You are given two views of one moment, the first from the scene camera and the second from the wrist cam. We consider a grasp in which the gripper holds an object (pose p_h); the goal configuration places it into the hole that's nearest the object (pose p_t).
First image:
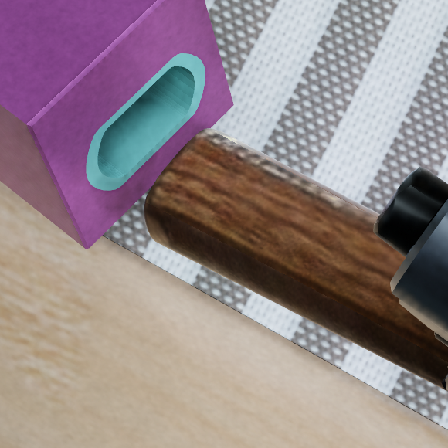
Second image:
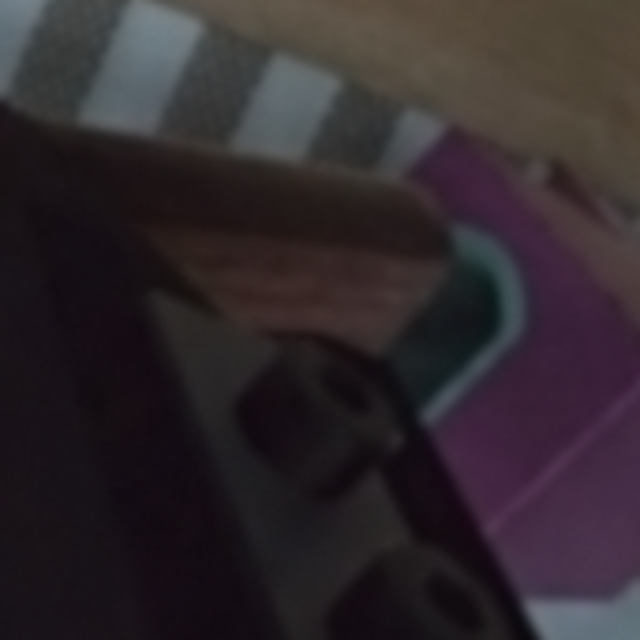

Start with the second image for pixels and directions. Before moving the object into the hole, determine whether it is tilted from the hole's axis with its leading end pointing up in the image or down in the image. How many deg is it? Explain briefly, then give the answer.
Leading end at (383, 273)
30 mm back along its center line: (205, 250)
If it were straight, that would be at (205, 193)
The difference has a component of 52.7 px down in the image
At about 12.34 px/mm, that's 52.7 / 12.34 = 4.3 mm
Its rear end leans asin(4.3 / 30) = 8° that way, so its leading end points up in the image
So: up, 8°
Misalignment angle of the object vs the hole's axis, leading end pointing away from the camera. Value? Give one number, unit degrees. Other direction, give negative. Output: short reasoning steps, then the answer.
If it were straight, the object would be seen about 32° from end-on
It's seen about 29° from end-on
Its rear end leans 32 - 29 = 3° toward the camera, so its leading end points away from the camera
So: +3
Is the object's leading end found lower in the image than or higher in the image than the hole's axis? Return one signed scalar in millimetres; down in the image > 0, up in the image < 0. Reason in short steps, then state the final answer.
Leading end at (383, 273), hole at (416, 335)
Gap along the axis ≈ 8.9 mm
Pushed straight in, it lands at (424, 292)
Its miss has a component of 43.1 px up in the image
Scale that way ≈ 9.69 px/mm
Offset = 43.1 / 9.69 = 4.4 mm
So: -4.4
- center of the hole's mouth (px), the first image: (147, 122)
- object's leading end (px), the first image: (176, 179)
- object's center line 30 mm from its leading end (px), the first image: (335, 263)
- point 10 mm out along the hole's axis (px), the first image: (194, 157)
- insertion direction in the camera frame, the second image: [0.52, 0.24, 0.82]
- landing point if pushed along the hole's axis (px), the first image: (134, 148)
